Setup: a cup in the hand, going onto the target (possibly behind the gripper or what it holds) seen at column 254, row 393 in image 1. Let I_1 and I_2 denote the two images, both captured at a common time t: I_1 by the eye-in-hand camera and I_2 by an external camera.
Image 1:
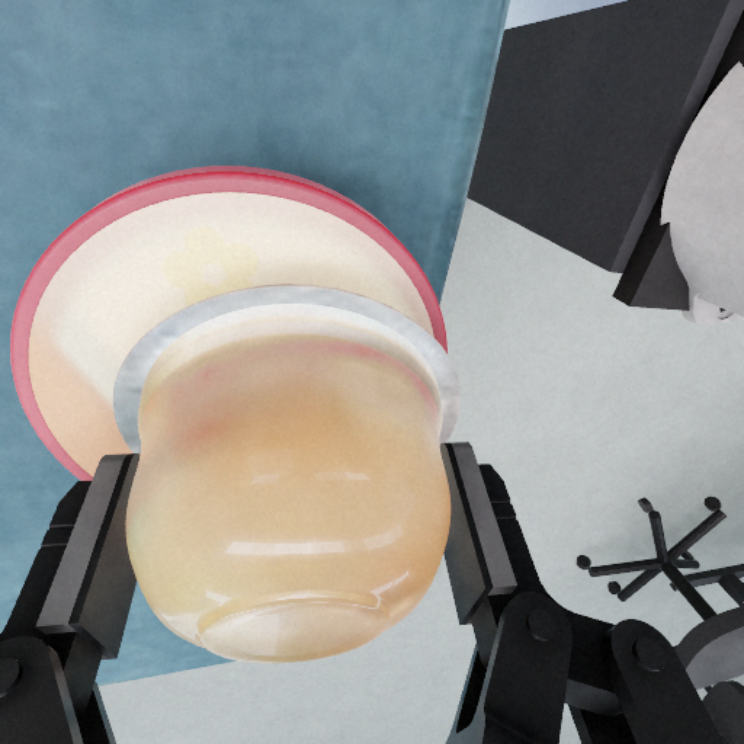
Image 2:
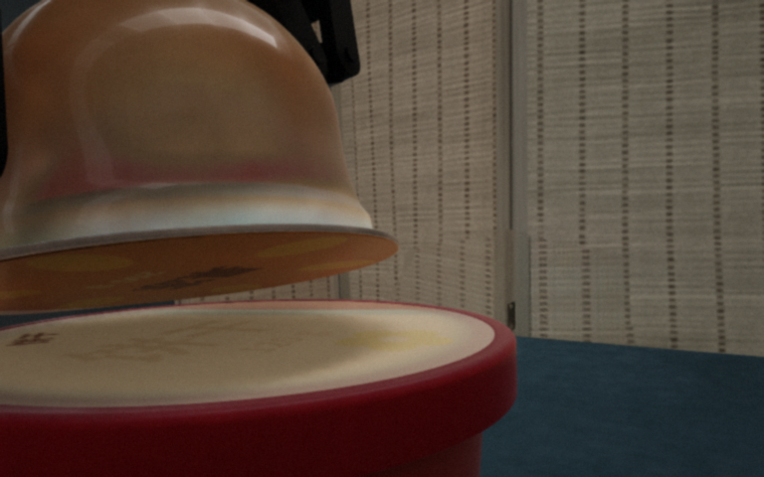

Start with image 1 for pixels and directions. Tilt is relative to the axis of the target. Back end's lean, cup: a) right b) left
b

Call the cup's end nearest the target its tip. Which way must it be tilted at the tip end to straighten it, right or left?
left

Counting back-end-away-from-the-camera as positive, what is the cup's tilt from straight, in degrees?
11 degrees

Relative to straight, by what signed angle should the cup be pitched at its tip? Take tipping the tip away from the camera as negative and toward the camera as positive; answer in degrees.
-11°

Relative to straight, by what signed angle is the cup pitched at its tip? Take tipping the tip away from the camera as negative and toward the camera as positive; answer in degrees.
+11°

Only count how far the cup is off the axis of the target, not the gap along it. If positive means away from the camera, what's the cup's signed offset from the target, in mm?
+6.3 mm

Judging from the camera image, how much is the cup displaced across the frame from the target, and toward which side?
12.2 mm toward the right

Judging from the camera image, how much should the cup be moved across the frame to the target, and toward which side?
12.2 mm toward the left

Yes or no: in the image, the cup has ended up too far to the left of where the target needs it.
No
